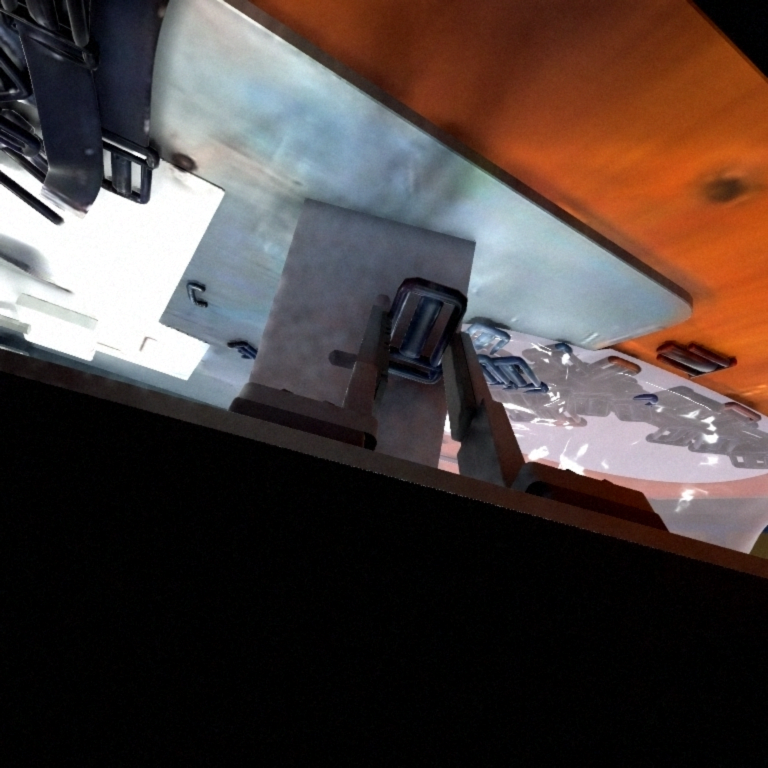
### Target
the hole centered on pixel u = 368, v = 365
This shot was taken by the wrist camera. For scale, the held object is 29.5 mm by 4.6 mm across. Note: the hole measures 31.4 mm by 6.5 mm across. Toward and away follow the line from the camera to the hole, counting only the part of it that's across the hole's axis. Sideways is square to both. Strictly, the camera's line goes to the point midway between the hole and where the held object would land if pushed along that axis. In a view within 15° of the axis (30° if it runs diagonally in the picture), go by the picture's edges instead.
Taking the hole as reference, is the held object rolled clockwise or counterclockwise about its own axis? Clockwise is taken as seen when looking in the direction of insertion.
clockwise

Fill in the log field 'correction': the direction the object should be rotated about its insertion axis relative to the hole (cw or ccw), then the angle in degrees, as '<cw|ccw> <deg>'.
ccw 2

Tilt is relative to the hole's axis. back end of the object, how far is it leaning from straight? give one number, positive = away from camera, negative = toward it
+25°

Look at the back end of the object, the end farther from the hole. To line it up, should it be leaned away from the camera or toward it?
Toward it
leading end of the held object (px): (400, 374)
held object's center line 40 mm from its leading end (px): (434, 294)
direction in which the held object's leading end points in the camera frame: [-0.26, 0.65, 0.71]
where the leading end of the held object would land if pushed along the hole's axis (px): (398, 377)
